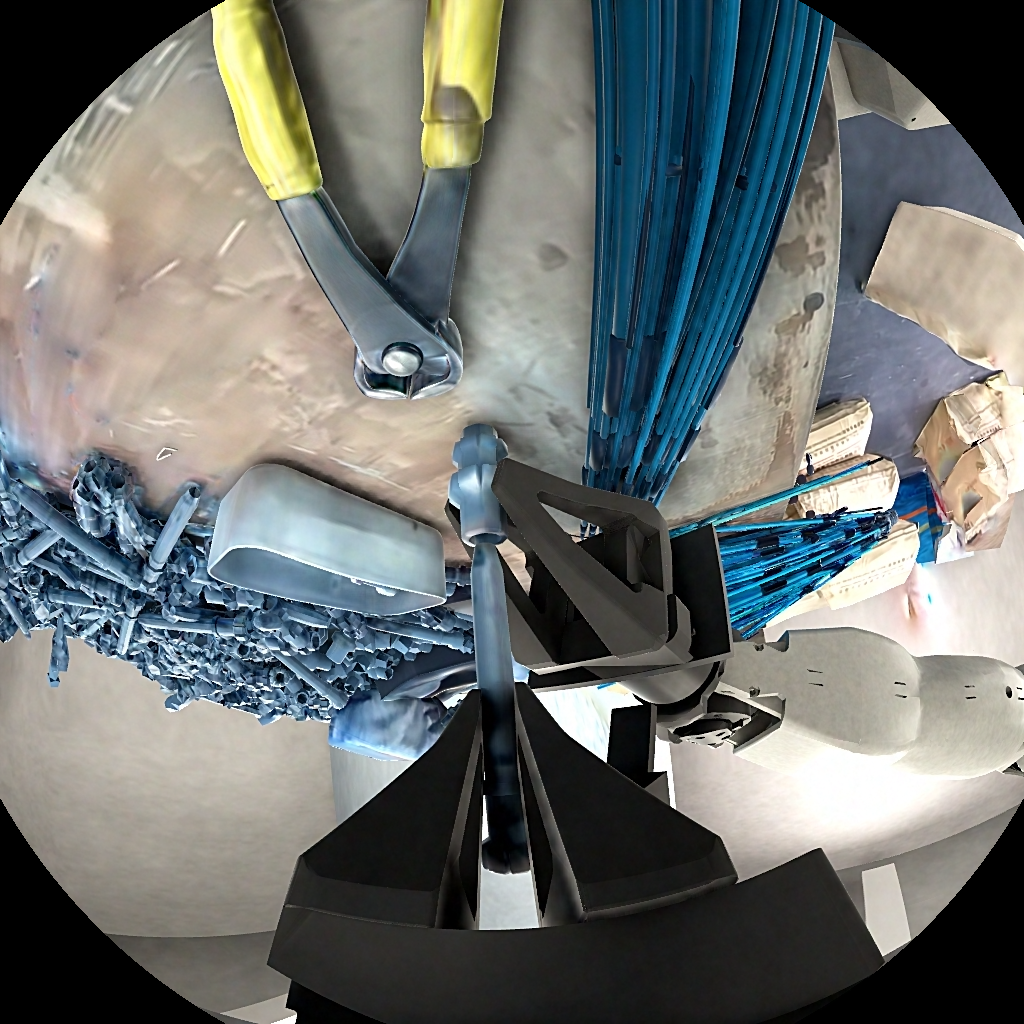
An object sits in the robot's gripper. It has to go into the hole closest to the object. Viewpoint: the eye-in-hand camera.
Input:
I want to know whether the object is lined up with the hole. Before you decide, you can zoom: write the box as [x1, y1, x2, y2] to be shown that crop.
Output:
[410, 510, 550, 650]
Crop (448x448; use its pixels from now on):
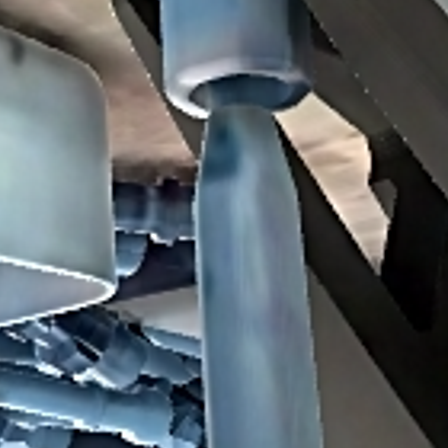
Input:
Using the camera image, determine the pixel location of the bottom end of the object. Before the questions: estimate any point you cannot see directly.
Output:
(239, 118)
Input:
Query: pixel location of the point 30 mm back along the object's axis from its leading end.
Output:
(262, 407)
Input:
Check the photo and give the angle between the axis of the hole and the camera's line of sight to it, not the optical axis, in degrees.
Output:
67.7 degrees
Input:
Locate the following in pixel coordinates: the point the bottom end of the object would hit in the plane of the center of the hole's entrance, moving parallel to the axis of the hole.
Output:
(237, 101)
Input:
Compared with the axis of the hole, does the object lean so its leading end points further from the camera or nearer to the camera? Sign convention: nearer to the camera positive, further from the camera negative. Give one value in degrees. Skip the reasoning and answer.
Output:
-4.0
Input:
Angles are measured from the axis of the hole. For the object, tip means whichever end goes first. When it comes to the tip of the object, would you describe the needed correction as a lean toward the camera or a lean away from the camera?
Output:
Toward
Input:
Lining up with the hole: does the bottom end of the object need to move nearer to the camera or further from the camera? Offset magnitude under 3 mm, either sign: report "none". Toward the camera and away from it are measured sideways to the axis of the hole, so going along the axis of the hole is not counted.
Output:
none
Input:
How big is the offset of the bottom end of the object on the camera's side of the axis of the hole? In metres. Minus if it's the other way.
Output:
-0.0021
